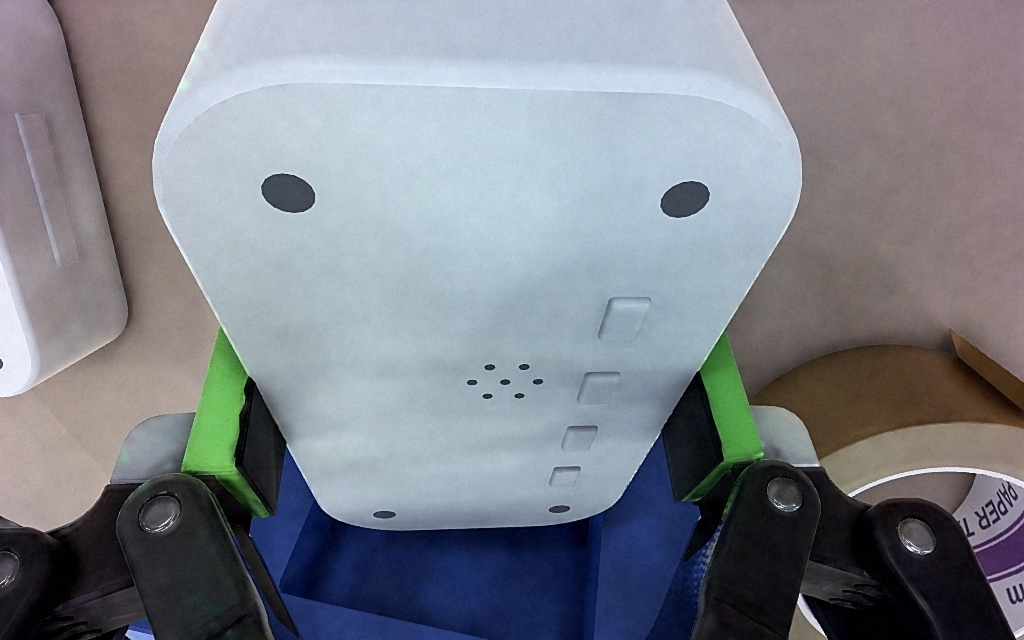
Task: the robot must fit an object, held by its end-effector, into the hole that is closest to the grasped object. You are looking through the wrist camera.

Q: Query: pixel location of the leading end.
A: (470, 452)
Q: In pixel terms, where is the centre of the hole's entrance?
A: (455, 528)
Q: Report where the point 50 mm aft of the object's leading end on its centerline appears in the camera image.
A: (474, 362)
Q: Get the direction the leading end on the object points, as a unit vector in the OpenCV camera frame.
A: [-0.07, 0.59, 0.81]
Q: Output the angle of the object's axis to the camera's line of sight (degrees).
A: 23.6°
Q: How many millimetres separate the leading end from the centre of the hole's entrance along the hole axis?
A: 5.1 mm
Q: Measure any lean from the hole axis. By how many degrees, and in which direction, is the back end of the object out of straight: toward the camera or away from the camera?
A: 5.7°, toward the camera
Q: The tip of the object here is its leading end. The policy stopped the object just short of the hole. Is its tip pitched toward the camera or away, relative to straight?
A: Its tip is pitched away from the camera.
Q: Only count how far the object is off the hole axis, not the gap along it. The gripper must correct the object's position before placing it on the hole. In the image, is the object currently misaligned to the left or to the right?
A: To the right
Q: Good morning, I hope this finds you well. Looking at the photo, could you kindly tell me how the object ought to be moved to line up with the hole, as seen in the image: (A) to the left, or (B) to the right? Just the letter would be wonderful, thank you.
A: A
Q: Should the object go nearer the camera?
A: Yes
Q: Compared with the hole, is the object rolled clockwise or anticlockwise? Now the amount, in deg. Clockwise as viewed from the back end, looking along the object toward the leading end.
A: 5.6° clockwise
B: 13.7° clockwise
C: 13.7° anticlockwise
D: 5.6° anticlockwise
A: C
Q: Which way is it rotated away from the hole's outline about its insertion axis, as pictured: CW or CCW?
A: CCW
